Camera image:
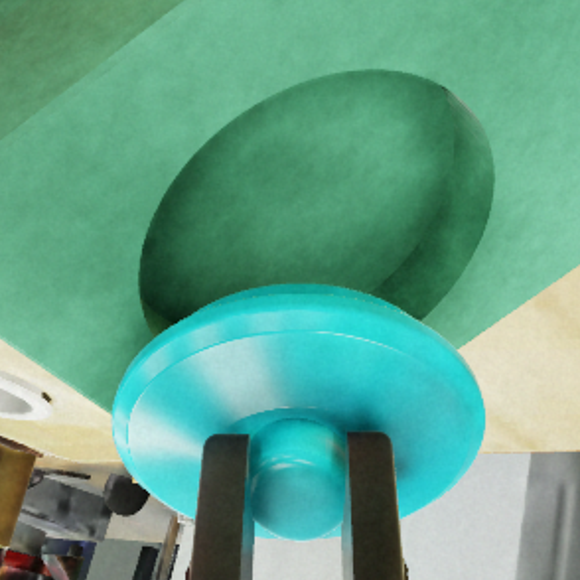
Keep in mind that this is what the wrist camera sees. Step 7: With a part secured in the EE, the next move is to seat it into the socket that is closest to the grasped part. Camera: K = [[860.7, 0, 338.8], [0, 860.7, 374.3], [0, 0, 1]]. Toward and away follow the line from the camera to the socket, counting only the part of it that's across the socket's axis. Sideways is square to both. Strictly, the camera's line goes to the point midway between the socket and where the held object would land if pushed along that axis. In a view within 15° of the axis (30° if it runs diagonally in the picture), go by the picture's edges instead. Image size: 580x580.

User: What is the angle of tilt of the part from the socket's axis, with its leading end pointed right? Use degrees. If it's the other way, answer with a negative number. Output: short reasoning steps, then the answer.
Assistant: Leading end at (301, 391)
20 mm back along its center line: (299, 493)
If it were straight, that would be at (353, 484)
The difference has a component of 50.3 px left
At about 6.8 px/mm, that's 50.3 / 6.8 = 7.4 mm
Its rear end leans asin(7.4 / 20) = 22° that way, so its leading end points right
Final answer: 22

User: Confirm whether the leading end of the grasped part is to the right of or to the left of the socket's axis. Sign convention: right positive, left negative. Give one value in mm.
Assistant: -15.3

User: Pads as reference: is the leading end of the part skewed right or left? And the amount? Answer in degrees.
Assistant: 0°

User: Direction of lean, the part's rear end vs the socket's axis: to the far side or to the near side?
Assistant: near side

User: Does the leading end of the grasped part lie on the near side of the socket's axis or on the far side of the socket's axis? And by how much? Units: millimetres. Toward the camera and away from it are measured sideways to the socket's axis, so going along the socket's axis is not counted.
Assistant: far side, 13.9 mm

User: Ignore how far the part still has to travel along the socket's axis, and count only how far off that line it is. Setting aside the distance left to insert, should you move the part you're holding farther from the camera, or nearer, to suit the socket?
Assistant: Nearer

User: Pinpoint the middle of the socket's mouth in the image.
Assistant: (327, 250)

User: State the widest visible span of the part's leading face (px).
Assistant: 299 px

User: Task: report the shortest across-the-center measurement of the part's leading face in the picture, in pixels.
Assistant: 196 px

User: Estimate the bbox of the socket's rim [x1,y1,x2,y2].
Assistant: [139, 69, 494, 388]

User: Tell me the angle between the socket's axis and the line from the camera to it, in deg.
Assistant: 45°

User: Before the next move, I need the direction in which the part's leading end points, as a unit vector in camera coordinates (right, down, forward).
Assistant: [-0.01, -0.74, 0.68]

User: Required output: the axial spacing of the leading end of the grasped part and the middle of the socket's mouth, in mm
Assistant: 10.1 mm

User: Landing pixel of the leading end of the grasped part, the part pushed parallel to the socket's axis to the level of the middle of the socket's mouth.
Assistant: (278, 349)

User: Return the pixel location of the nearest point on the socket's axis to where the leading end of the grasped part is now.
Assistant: (355, 290)
